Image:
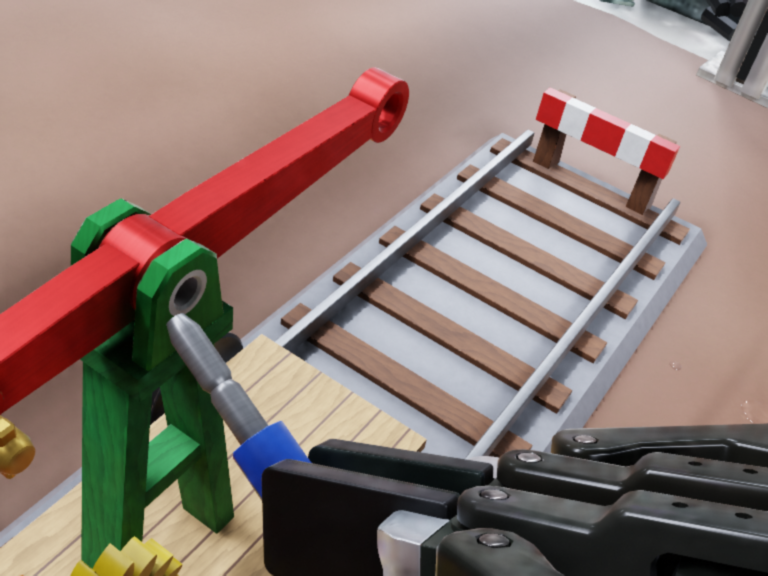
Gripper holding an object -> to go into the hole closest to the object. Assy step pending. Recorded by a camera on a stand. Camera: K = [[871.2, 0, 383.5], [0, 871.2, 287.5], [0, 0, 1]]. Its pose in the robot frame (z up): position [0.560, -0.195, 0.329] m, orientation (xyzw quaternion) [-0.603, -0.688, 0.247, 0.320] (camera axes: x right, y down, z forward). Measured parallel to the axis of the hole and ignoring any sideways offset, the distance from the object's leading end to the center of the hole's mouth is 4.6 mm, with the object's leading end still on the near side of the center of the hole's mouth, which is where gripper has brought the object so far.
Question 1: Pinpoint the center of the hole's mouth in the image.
(187, 293)
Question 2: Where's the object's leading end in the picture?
(175, 319)
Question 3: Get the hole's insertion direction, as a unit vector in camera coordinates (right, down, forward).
[-0.82, -0.48, 0.33]
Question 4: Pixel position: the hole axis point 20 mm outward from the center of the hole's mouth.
(255, 337)
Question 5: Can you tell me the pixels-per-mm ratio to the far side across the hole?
2.3
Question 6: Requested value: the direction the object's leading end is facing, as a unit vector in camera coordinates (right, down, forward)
[-0.59, -0.78, 0.21]
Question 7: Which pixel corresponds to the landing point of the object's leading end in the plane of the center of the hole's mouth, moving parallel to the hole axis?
(159, 309)
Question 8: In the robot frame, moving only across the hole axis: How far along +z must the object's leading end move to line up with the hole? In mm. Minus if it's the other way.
-1.0
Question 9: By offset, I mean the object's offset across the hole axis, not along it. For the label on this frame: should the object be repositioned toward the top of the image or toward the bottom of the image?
Top
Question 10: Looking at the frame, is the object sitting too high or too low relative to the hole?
Too low
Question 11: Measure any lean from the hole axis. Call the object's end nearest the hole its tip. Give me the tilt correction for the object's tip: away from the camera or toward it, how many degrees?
Away from the camera, 9.7°
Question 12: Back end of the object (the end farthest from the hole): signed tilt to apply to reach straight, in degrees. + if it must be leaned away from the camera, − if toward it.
-9.7°
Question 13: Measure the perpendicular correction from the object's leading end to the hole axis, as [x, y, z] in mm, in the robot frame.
[-7.3, 4.3, -1.0]
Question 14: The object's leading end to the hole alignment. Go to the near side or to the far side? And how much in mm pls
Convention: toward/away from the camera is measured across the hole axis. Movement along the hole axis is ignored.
Far side, 5.8 mm
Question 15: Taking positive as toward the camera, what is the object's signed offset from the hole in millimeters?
+5.8 mm
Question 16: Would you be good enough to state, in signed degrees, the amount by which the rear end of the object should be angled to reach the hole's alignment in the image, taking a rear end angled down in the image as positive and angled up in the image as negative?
-21.0°
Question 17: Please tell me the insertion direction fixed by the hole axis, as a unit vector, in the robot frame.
[-0.51, -0.86, 0.01]
